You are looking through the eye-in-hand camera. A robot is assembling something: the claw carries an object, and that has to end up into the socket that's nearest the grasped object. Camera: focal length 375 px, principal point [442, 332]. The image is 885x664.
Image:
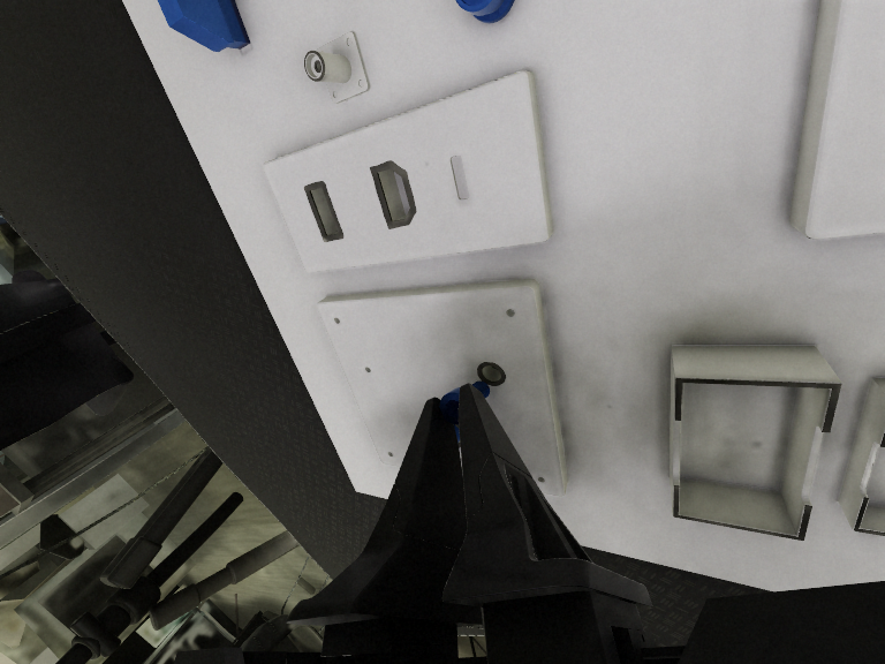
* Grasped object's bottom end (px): [481, 389]
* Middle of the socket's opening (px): [491, 374]
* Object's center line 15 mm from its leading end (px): [467, 399]
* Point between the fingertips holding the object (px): [453, 397]
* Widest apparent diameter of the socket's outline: 20 px
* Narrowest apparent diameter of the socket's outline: 15 px
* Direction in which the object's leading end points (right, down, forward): [0.46, -0.13, 0.88]
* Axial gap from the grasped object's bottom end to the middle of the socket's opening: 2.0 mm
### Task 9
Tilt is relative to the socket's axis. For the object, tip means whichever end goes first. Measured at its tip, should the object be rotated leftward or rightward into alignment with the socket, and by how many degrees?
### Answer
Leftward, 11°
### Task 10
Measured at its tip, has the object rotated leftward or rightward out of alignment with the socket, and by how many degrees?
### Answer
Rightward, 11°
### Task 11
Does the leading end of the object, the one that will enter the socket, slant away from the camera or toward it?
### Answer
away
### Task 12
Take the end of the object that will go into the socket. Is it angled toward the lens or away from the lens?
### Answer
Away from the lens
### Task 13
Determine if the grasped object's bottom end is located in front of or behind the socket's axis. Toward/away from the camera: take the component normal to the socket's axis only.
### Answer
Behind
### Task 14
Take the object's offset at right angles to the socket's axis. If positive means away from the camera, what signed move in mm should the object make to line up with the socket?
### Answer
-8.9 mm
